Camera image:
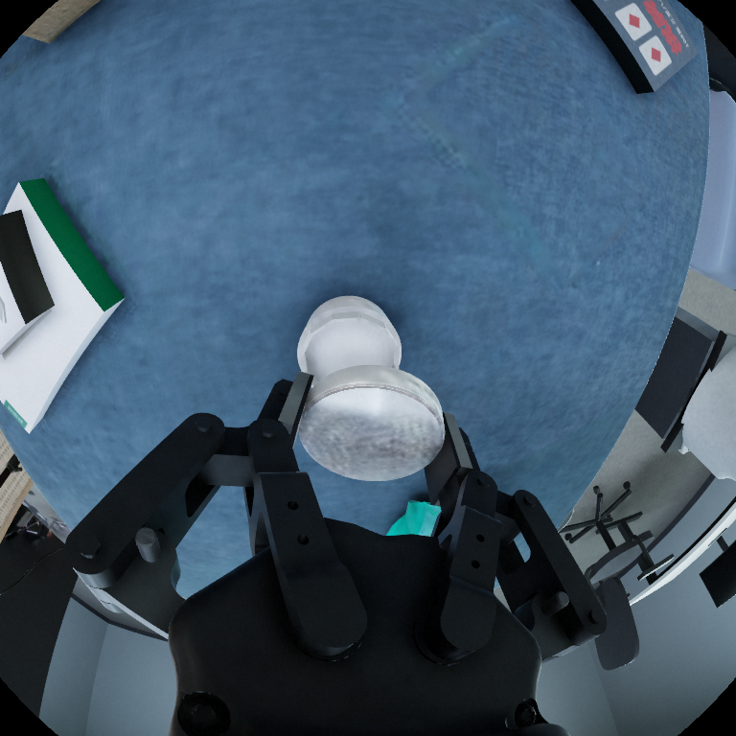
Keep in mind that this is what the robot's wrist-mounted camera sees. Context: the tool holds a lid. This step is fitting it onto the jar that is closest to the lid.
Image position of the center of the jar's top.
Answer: (350, 363)
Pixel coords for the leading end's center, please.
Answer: (372, 419)
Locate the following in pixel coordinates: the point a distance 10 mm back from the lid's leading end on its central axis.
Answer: (371, 438)
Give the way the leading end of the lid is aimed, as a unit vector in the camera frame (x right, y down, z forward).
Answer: [0.06, -0.60, 0.80]
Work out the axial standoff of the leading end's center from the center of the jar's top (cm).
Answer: 3.9
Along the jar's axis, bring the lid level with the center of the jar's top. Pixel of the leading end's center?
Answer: (365, 369)
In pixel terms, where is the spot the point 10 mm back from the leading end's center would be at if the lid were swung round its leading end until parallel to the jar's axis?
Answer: (374, 436)
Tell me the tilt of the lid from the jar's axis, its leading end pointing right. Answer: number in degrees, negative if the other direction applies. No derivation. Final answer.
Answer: 8
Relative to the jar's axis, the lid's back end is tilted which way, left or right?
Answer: left
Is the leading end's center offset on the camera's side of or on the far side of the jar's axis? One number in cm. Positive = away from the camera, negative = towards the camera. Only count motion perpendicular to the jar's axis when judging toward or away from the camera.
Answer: 0.4
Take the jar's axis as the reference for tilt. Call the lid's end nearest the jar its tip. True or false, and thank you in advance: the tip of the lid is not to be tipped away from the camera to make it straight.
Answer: False
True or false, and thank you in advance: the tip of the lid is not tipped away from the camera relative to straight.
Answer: True
